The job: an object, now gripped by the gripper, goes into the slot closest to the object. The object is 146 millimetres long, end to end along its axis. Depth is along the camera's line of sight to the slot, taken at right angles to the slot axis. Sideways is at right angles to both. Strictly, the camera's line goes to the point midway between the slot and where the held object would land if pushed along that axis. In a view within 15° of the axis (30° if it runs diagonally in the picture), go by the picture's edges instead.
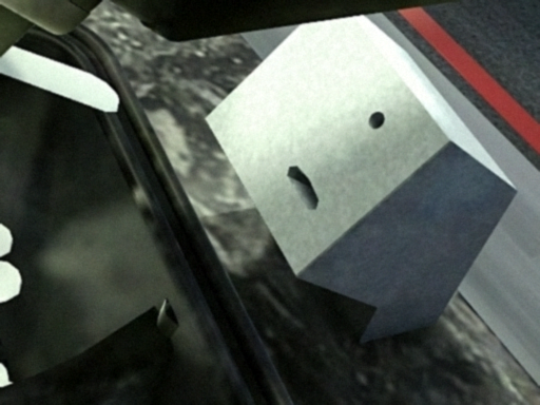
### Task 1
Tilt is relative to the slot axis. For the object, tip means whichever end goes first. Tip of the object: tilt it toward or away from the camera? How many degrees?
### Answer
Away, 4°

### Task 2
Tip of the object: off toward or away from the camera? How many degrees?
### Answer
Toward, 4°

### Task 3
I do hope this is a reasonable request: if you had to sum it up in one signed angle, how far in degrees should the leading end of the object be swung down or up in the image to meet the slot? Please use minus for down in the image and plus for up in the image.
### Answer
-6°

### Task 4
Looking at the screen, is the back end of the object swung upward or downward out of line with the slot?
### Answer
downward

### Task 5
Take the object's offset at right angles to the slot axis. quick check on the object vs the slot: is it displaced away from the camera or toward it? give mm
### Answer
away from the camera, 6.7 mm

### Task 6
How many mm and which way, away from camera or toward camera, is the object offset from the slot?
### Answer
6.7 mm away from the camera.
